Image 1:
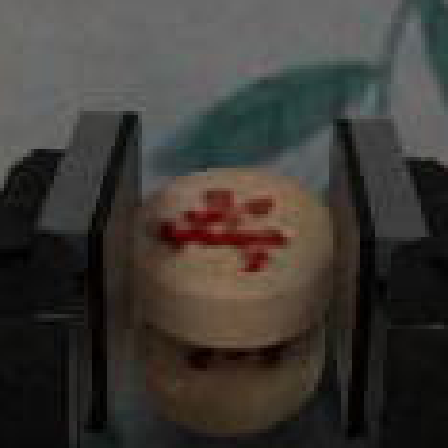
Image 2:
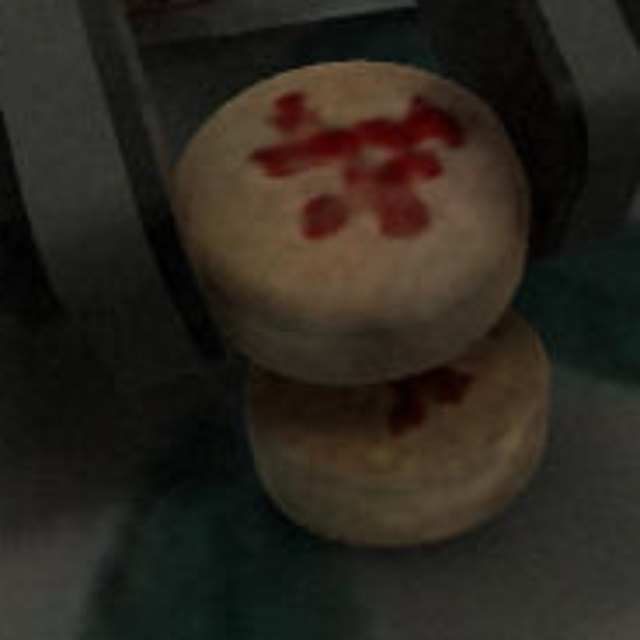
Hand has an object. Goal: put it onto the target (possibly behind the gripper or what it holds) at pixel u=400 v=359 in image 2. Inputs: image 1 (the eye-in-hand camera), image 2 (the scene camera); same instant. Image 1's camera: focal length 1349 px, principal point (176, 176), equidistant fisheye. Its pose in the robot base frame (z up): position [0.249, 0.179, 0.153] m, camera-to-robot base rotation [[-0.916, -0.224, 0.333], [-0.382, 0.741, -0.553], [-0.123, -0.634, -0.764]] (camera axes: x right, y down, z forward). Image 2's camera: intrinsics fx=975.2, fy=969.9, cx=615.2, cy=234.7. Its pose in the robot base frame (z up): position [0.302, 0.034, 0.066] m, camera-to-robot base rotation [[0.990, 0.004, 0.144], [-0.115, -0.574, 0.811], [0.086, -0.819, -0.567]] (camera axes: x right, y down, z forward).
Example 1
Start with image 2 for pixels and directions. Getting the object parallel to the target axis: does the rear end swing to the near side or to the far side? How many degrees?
Far side, 17°

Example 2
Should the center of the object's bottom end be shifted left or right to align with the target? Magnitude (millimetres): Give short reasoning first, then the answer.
Leading end at (365, 252), target at (400, 359)
Gap along the axis ≈ 10.0 mm
Pushed straight on, it lands at (372, 349)
Its miss has a component of 27.4 px left
Scale that way ≈ 12.38 px/mm
Offset = 27.4 / 12.38 = 2.2 mm
So: Right, 2.2 mm

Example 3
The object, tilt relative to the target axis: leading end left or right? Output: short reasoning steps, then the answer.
Leading end at (365, 252)
10 mm back along its center line: (354, 167)
If it were straight, that would be at (357, 140)
The difference has a component of 4.0 px left
At about 14.6 px/mm, that's 4.0 / 14.6 = 0.3 mm
Its rear end leans asin(0.3 / 10) = 2° that way, so its leading end points right
So: Right

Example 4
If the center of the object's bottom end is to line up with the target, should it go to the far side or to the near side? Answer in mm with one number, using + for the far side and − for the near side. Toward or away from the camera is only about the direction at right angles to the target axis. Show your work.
Image 2: leading end at (365, 252), target at (400, 359)
Image 1: leading end at (232, 287), target at (225, 319)
Let g be the gap along the axis, d the offset away from image 2's camera, and s the offset to the right in image 2
s ≈ -2.2 mm
In image 2 it looks 8.5 mm out along the axis: 0.74 g + 0.67 d + 0.01 s = 8.5
In image 1 it looks 3.6 mm out along the axis: 0.56 g - 0.77 d + 0.32 s = 3.6
Solving: g = 10.0 mm, d = 1.7 mm
So: -1.7
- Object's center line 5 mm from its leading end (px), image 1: (233, 254)
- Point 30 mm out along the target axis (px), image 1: (200, 168)
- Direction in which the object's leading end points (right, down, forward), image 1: [0.01, 0.83, 0.56]
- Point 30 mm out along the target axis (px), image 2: (382, 18)
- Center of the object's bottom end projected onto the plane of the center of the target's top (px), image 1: (239, 332)

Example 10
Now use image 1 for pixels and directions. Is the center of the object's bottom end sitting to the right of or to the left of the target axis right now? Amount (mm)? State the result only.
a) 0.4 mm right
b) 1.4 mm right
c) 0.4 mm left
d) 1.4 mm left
b

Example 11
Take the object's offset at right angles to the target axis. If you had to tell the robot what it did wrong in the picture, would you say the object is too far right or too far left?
I'd say it's too far right.

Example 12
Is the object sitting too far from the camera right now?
No

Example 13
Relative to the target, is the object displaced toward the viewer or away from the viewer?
Toward the viewer

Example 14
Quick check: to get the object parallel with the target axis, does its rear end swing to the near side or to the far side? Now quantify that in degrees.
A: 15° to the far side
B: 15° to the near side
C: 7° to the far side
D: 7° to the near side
B

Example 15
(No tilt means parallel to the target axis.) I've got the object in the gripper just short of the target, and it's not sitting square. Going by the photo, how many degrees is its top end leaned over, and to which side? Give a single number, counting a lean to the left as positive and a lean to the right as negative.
-8°

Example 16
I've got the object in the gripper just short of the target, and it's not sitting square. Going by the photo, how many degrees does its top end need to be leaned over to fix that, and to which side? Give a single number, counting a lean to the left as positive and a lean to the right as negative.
8°
